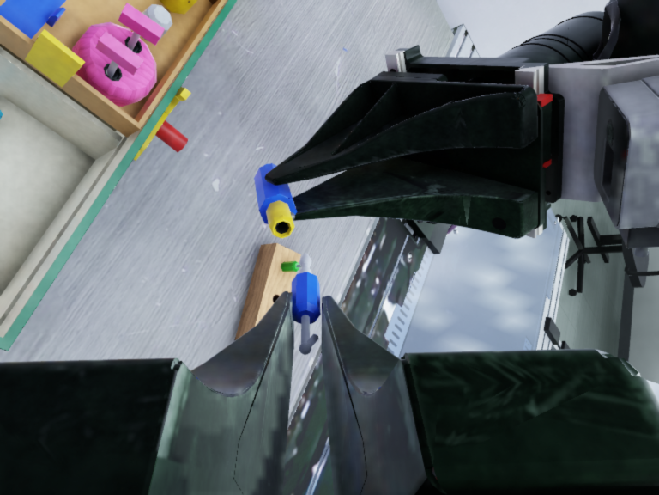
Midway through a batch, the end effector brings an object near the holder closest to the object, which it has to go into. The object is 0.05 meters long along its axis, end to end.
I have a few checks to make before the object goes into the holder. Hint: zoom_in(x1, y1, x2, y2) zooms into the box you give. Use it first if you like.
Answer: zoom_in(220, 190, 400, 370)
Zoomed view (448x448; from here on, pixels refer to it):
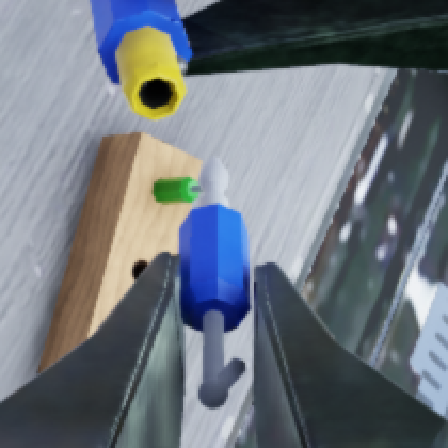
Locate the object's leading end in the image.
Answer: [213, 160]
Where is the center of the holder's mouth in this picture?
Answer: [156, 96]
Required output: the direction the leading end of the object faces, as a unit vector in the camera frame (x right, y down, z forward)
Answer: [-0.04, -0.56, 0.83]
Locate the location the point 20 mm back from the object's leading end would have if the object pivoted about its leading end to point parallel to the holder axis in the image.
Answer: [233, 239]
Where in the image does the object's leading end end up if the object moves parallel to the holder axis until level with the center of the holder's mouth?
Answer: [188, 59]
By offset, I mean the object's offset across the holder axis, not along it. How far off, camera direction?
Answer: 6 mm too close to the camera.
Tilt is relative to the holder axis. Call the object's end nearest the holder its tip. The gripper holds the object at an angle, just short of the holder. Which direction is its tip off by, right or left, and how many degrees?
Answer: Right, 8.1 degrees
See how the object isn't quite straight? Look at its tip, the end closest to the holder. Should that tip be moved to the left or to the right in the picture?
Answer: Left
